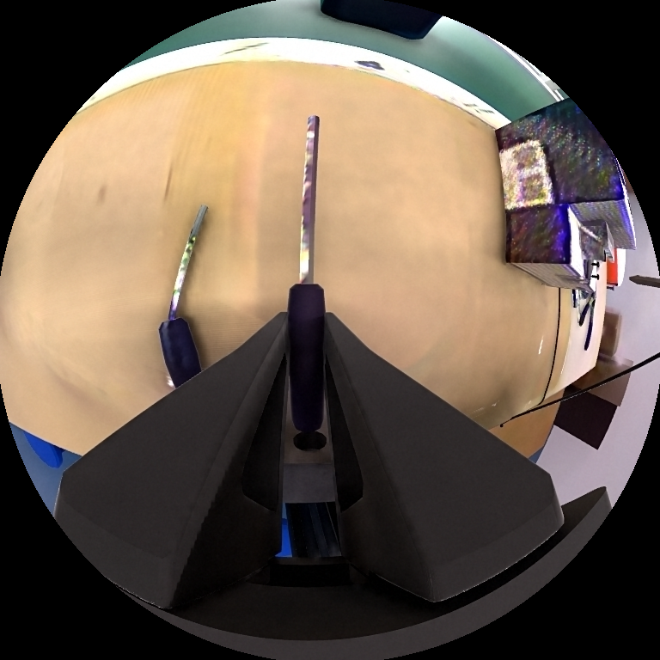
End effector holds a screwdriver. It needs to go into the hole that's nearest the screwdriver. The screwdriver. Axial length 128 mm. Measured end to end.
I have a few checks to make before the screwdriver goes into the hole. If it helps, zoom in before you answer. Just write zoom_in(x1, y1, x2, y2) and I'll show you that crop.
zoom_in(150, 320, 370, 540)
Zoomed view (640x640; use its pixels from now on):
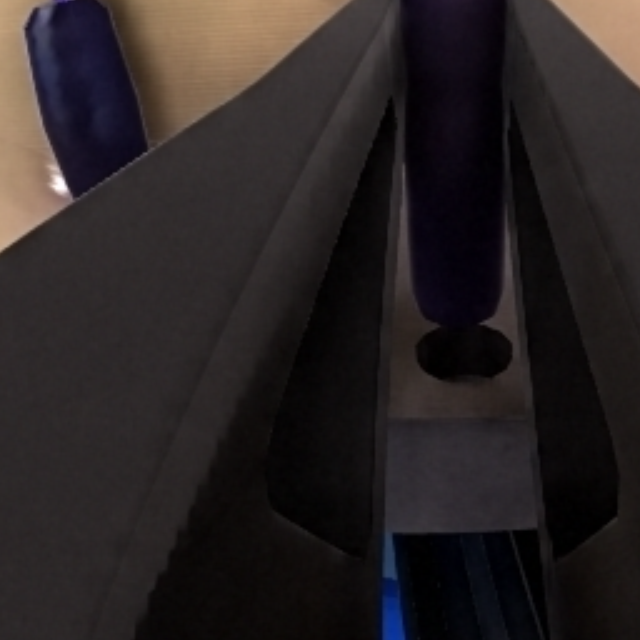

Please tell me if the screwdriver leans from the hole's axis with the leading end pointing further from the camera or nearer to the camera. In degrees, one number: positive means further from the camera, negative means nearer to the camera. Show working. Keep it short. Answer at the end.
Leading end at (458, 309)
30 mm back along its center line: (454, 108)
If it were straight, that would be at (453, 109)
The difference has a component of 1.0 px further from the camera
At about 2.49 px/mm, that's 1.0 / 2.49 = 0.4 mm
Its back end leans asin(0.4 / 30) = 1° that way, so its leading end points nearer to the camera
So: -1

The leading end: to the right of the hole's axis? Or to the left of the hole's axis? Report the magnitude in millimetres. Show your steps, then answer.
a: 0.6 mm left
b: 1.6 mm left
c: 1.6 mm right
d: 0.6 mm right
Leading end at (458, 309), hole at (464, 351)
Gap along the axis ≈ 11.4 mm
Pushed straight in, it lands at (460, 369)
Its miss has a component of 4.0 px to the left
Scale that way ≈ 6.59 px/mm
Offset = 4.0 / 6.59 = 0.6 mm
So: a

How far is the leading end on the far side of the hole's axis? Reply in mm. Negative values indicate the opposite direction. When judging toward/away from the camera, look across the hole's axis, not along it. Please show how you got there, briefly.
Leading end at (458, 309), hole at (464, 351)
Gap along the axis ≈ 11.4 mm
Pushed straight in, it lands at (460, 369)
Its miss has a component of 18.4 px nearer to the camera
Scale that way ≈ 4.04 px/mm
Offset = 18.4 / 4.04 = 4.6 mm
So: -4.6
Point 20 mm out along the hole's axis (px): (460, 242)
